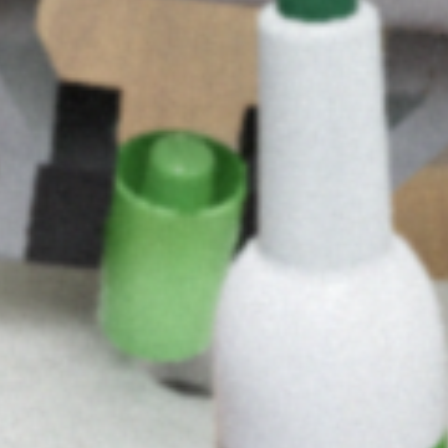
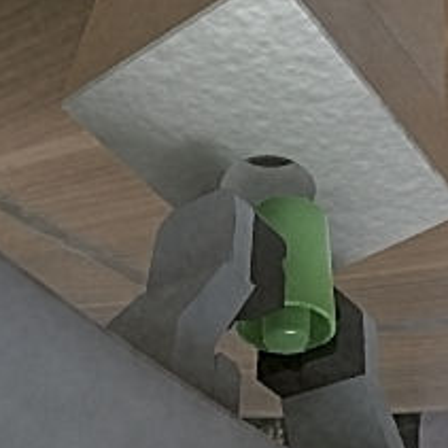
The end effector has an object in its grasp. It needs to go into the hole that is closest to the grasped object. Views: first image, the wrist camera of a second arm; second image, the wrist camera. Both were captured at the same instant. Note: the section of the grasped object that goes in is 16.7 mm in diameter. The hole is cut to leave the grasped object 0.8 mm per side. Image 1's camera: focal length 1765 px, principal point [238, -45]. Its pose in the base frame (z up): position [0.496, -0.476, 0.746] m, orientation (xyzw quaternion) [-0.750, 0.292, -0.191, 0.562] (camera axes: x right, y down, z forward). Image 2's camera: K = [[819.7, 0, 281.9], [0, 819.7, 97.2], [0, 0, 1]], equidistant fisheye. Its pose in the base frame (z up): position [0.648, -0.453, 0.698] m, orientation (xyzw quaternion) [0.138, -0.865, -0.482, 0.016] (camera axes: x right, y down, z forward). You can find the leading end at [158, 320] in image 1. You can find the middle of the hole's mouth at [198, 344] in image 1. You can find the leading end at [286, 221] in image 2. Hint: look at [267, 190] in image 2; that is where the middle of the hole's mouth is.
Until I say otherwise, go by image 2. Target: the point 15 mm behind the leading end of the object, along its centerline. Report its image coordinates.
[286, 286]
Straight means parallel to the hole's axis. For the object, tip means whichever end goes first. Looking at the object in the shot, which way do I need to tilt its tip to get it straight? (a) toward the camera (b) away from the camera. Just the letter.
b
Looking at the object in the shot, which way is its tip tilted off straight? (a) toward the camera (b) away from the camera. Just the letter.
a
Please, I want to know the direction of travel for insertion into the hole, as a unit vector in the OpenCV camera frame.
[0.01, -0.62, 0.79]
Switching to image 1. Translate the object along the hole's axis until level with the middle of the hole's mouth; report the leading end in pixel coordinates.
[153, 341]
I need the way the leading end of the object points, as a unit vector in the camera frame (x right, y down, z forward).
[-0.13, 0.85, 0.50]
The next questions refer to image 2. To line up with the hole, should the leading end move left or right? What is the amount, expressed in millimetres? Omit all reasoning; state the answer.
4 mm left
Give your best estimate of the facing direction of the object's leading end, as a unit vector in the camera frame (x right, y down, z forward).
[0.01, -0.67, 0.74]
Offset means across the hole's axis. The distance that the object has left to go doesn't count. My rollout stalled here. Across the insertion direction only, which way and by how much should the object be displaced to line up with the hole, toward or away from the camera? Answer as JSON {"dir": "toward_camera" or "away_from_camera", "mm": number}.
{"dir": "toward_camera", "mm": 4}
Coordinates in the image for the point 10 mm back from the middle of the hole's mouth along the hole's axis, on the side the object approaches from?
[266, 229]
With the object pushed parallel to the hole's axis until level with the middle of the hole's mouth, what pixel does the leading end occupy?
[286, 207]
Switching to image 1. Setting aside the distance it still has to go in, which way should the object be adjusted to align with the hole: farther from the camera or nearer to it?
Farther
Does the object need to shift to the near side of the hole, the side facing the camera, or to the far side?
far
